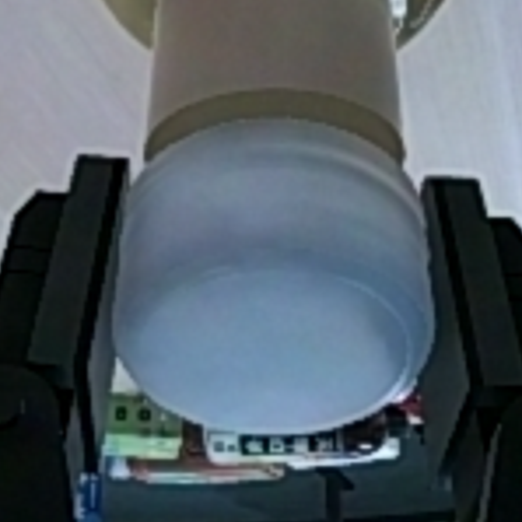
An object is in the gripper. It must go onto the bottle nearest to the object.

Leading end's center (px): (272, 234)
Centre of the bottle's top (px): (274, 162)
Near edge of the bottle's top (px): (274, 88)
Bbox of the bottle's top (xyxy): [144, 88, 405, 221]
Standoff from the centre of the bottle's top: 8.1 mm
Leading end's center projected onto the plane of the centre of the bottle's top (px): (272, 182)
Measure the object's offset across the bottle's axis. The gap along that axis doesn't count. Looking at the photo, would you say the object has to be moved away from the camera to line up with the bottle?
No
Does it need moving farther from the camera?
No.
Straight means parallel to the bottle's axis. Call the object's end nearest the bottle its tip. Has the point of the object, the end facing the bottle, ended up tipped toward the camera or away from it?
Away from it
